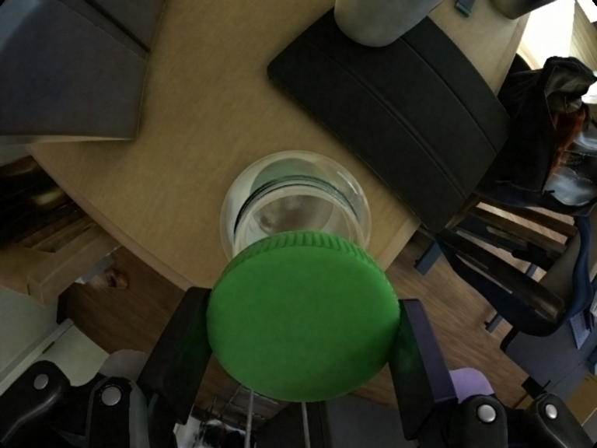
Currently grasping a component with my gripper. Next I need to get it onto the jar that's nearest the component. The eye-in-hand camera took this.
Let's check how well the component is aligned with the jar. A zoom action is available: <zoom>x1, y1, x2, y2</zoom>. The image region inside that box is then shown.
<zoom>110, 98, 460, 448</zoom>
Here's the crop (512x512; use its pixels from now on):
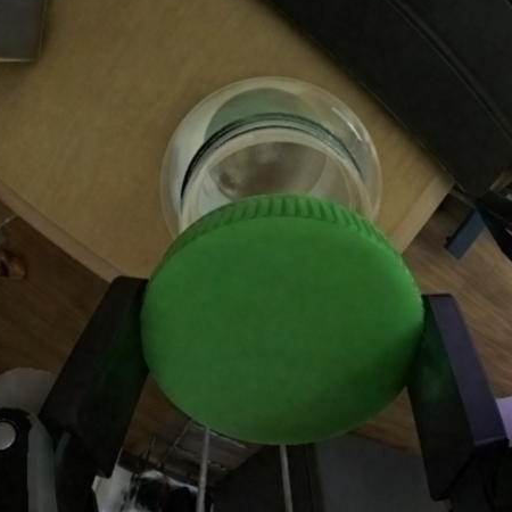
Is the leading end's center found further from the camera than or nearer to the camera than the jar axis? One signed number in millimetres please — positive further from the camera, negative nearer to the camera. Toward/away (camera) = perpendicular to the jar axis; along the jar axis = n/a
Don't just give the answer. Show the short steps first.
Leading end at (281, 324), jar at (278, 234)
Gap along the axis ≈ 14.6 mm
Pushed straight on, it lands at (278, 292)
Its miss has a component of 57.3 px further from the camera
Scale that way ≈ 3.61 px/mm
Offset = 57.3 / 3.61 = 15.9 mm
Final answer: 15.9
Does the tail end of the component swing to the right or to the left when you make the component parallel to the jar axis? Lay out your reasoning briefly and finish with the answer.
Leading end at (281, 324)
10 mm back along its center line: (281, 350)
If it were straight, that would be at (284, 352)
The difference has a component of 3.3 px to the left
At about 5.05 px/mm, that's 3.3 / 5.05 = 0.7 mm
Its tail end leans asin(0.7 / 10) = 4° that way, so its leading end points to the right
Final answer: right
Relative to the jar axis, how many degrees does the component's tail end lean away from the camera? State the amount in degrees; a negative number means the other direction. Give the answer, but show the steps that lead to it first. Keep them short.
If it were straight, the component would be seen about 35° from end-on
It's seen about 33° from end-on
Its tail end leans 35 - 33 = 2° nearer to the camera, so its leading end points further from the camera
Final answer: -2
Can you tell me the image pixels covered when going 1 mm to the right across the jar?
4.2
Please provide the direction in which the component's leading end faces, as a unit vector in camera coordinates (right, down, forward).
[0.02, -0.20, 0.98]
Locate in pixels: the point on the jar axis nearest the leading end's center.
(281, 260)
